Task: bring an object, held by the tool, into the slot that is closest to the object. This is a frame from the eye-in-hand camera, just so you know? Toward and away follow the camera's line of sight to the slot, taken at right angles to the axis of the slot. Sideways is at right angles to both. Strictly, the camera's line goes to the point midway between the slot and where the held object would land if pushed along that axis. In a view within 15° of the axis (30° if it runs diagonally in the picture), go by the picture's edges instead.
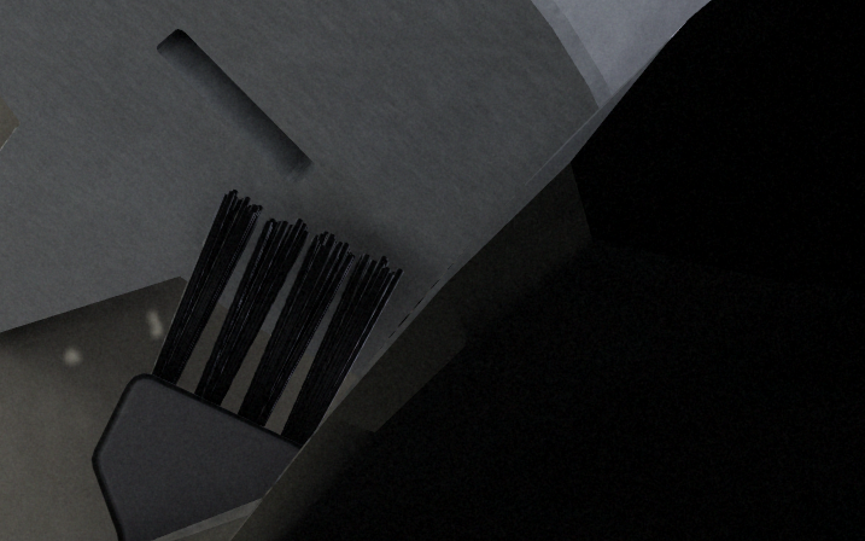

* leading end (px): [316, 225]
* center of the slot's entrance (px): [236, 108]
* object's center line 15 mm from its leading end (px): [211, 446]
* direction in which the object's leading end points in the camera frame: [0.42, -0.87, 0.25]
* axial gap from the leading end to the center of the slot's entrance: 0.43 cm
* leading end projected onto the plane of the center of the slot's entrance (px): [354, 178]
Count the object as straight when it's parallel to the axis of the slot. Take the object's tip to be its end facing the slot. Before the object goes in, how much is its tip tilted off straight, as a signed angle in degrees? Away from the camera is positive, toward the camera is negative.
-11°
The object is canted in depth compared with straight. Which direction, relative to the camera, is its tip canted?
Toward the camera
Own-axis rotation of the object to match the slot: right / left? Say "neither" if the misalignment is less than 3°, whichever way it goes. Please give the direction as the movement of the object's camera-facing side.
right
